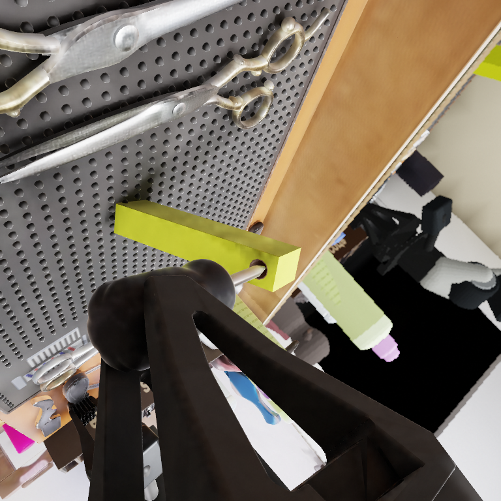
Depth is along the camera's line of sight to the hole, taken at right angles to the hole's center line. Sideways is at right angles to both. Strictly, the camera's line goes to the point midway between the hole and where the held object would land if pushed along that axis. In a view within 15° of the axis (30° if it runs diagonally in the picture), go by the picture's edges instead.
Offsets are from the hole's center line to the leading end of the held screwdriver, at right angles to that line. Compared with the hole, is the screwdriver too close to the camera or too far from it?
Too close

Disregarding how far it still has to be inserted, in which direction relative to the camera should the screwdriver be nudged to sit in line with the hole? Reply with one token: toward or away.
away
